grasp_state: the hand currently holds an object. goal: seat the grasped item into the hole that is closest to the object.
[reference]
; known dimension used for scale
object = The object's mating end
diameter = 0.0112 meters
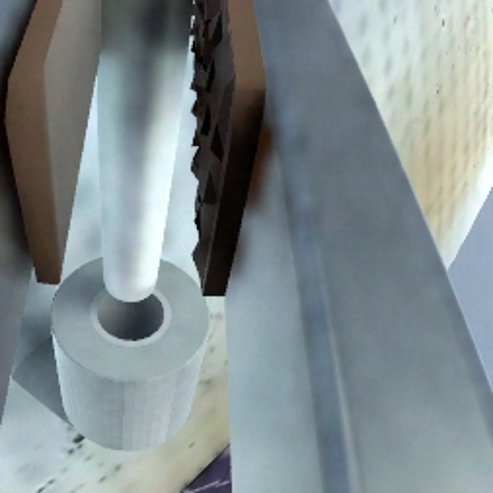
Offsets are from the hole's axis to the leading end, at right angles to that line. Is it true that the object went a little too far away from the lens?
Yes
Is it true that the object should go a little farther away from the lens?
No
